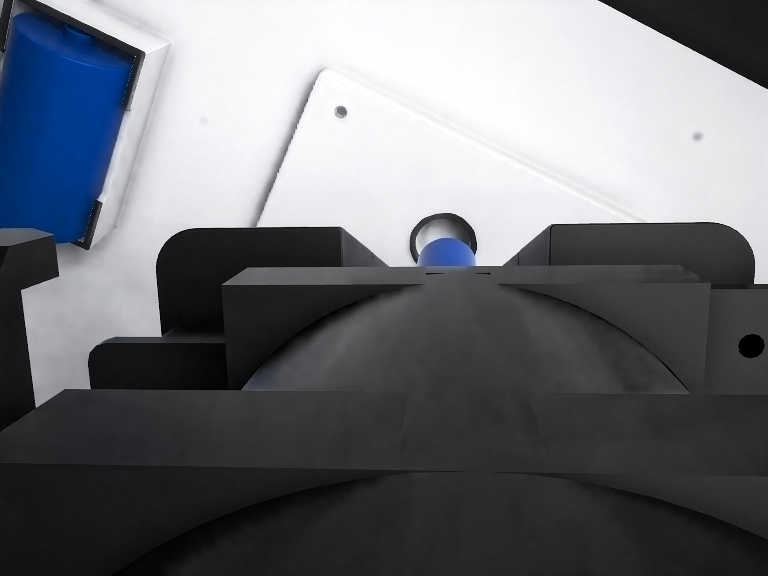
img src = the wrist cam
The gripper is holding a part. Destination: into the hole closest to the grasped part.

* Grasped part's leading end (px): (446, 264)
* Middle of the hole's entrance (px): (442, 244)
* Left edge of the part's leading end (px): (417, 262)
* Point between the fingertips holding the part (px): (452, 308)
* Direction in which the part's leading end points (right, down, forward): [0.08, -0.45, 0.89]
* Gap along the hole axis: 25.9 mm
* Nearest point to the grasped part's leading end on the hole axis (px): (440, 281)
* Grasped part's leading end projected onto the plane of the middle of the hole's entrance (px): (448, 228)

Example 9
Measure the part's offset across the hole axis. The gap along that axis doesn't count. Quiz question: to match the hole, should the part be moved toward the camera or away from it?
Away from it

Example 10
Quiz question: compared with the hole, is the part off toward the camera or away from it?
Toward it

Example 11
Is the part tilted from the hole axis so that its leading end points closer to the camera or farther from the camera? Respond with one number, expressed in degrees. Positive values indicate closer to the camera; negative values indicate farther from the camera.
0

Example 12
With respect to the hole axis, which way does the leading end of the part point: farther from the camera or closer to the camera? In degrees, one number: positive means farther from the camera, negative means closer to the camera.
0

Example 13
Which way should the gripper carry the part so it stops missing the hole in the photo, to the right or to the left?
It should carry it to the left.

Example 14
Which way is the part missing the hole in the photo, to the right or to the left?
It's missing it to the right.
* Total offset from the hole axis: 5.6 mm
